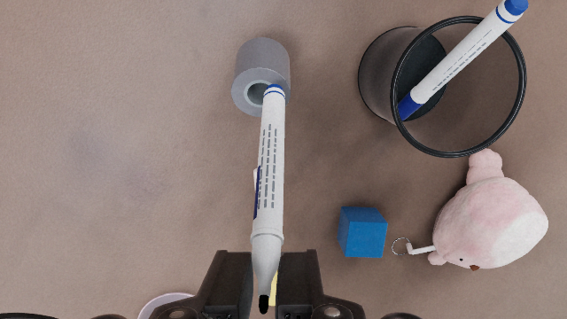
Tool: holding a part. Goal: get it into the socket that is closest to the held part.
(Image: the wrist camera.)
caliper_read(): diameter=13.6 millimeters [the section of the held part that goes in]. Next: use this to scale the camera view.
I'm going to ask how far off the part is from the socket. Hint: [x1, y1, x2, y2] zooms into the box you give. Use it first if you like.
[210, 50, 330, 170]
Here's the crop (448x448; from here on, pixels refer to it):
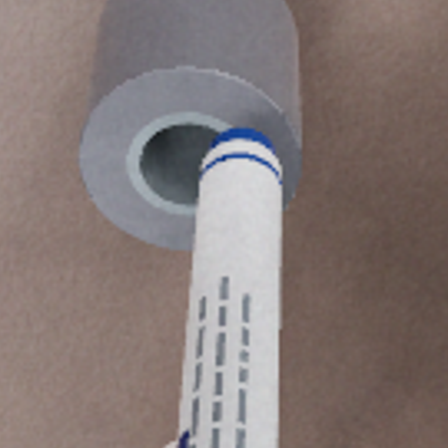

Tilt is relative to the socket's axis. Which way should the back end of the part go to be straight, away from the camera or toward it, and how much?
Toward the camera, 3 degrees.

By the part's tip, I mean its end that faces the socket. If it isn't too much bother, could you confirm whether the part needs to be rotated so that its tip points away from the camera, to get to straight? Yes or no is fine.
Yes

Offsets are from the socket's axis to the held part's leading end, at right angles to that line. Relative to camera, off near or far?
Near

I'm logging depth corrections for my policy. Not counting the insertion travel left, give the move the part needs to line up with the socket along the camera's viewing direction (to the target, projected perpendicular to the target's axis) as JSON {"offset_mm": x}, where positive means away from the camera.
{"offset_mm": 10.9}

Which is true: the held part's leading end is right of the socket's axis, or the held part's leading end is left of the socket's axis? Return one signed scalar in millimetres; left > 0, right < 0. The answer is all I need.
-9.0

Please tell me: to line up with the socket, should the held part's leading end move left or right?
left

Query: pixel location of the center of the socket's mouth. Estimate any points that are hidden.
(190, 165)

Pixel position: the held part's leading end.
(242, 152)

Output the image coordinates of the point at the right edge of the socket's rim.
(240, 168)

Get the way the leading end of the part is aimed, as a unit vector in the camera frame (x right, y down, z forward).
[0.02, -0.74, 0.67]

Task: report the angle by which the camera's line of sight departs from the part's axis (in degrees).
38 degrees

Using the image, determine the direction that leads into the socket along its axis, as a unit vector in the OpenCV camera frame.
[0.00, -0.71, 0.71]

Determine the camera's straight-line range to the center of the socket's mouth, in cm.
26.7 cm

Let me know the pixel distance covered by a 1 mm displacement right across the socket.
5.6

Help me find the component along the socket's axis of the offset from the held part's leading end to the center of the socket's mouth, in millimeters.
10.8 mm

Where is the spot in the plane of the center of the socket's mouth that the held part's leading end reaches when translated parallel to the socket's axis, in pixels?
(242, 116)

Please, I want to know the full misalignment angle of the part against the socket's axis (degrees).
3 degrees
